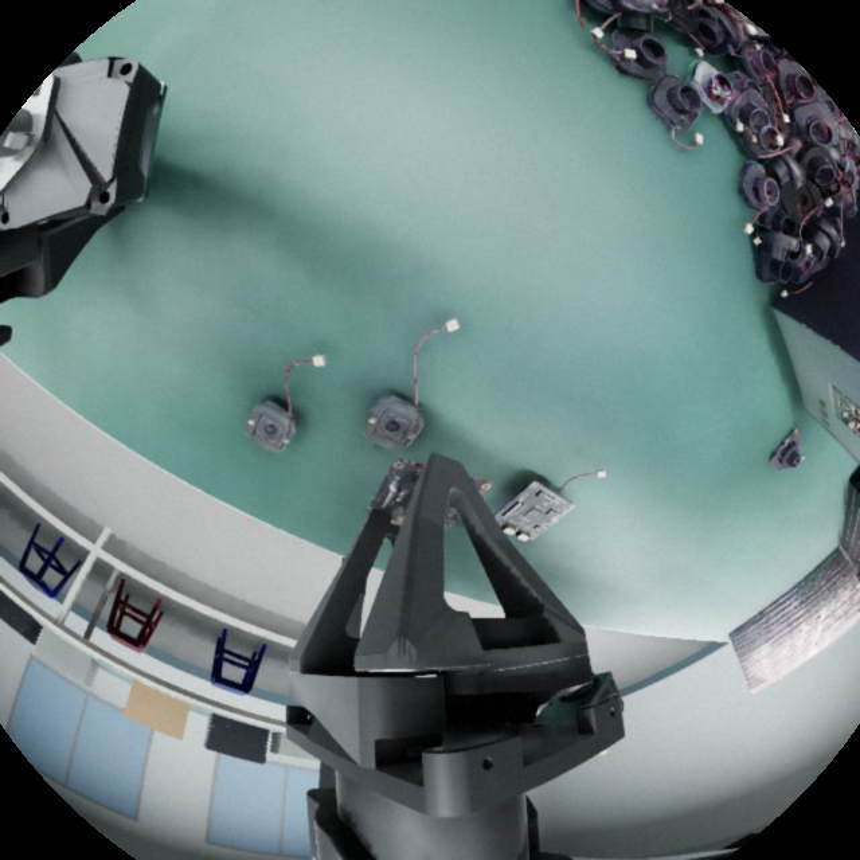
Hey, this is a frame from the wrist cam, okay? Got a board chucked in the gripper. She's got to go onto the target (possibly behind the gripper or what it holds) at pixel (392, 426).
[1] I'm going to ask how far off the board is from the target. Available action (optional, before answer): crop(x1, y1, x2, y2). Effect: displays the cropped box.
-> crop(280, 320, 520, 560)
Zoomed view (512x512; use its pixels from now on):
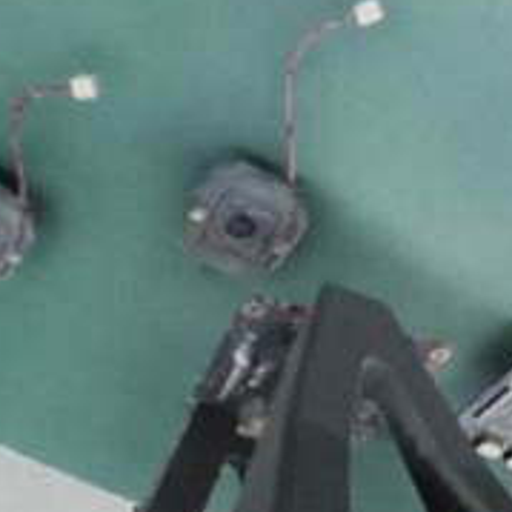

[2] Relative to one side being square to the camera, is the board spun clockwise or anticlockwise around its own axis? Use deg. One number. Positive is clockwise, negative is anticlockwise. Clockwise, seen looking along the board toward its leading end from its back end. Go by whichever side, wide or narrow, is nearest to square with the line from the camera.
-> 21

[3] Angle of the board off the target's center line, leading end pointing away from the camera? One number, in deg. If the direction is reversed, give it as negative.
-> -12

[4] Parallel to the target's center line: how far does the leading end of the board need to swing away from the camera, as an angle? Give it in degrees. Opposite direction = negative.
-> 12

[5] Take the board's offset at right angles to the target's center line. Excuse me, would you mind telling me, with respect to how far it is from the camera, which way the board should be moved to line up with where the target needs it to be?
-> Nearer the camera

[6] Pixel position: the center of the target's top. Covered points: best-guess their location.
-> [241, 227]

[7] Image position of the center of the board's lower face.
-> [312, 372]

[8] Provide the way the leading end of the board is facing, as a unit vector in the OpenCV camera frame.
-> [0.02, -0.74, 0.67]

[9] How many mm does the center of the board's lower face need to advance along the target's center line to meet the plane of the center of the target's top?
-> 36.4 mm

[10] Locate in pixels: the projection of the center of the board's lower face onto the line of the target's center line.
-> [228, 343]

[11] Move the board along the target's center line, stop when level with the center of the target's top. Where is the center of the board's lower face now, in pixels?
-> [310, 254]
